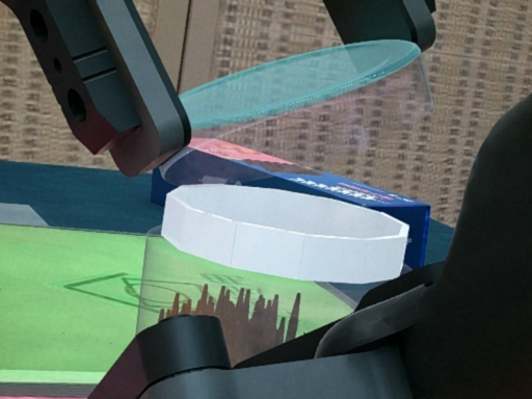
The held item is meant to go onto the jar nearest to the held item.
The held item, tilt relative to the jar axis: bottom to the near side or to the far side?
Far side

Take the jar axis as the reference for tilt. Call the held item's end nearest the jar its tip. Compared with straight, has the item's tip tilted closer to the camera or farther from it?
Farther from the camera.
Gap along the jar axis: 14.0 mm
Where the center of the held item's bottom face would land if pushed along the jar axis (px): (286, 208)
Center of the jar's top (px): (289, 209)
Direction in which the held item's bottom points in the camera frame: [0.26, 0.93, 0.24]
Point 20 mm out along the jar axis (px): (304, 108)

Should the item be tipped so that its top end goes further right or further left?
right

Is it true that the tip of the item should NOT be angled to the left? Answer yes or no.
no
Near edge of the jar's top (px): (286, 230)
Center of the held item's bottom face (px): (296, 138)
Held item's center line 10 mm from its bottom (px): (283, 89)
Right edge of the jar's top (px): (410, 227)
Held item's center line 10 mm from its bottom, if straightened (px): (304, 87)
